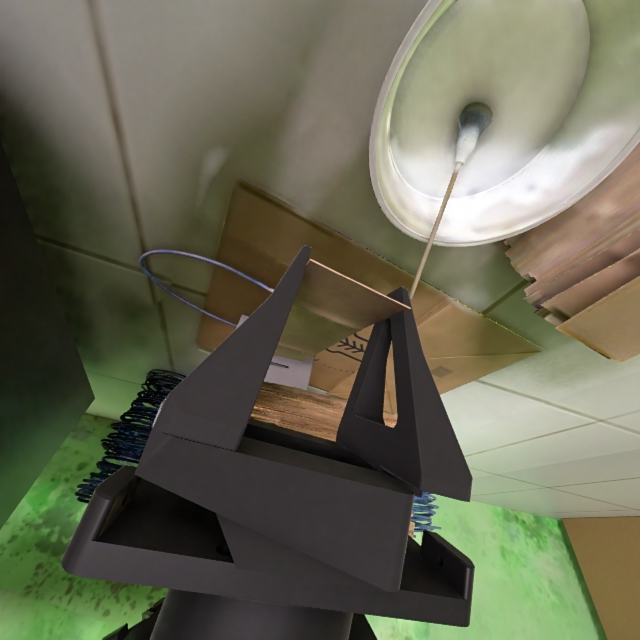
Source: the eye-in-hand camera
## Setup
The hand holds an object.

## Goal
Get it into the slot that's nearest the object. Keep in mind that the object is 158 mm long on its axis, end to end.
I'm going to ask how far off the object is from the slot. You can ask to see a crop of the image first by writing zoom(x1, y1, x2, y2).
zoom(200, 260, 390, 450)
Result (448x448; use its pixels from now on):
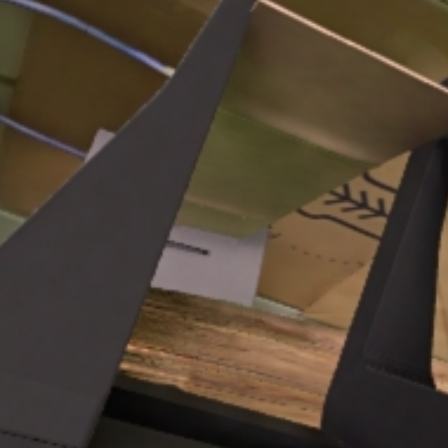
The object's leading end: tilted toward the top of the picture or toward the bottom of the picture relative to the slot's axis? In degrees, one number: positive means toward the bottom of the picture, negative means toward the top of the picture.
9
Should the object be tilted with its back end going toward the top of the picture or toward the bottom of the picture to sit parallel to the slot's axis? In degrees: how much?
Down, 9°
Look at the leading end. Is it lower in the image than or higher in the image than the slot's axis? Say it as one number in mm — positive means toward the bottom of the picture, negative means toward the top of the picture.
-4.9
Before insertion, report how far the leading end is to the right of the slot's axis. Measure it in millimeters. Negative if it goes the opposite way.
12.5
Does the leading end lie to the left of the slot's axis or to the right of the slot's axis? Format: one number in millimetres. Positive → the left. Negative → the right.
-12.5
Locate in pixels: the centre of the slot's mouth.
(154, 239)
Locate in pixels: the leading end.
(188, 226)
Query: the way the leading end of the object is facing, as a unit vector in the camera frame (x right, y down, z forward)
[-0.34, 0.30, 0.89]
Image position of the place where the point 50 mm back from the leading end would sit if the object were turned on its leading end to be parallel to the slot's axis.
(221, 223)
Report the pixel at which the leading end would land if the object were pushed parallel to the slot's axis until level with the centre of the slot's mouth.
(185, 226)
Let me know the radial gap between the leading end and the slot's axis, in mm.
13.4 mm
